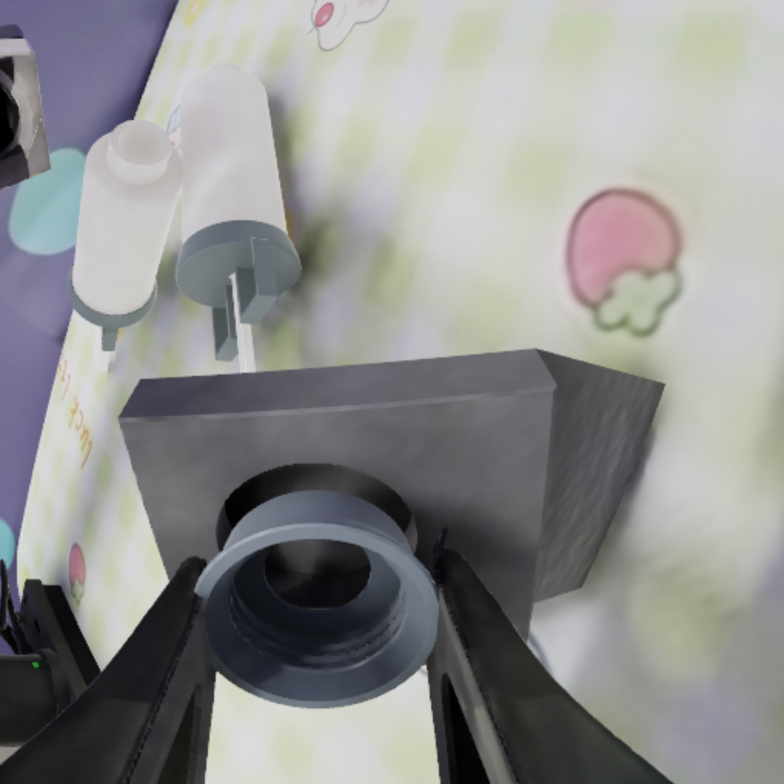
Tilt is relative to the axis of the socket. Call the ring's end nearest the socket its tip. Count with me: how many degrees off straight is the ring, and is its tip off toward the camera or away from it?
10 degrees, away from the camera.
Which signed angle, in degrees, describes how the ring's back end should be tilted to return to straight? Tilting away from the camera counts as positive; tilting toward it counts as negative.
+10°
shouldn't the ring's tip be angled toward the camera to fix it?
yes
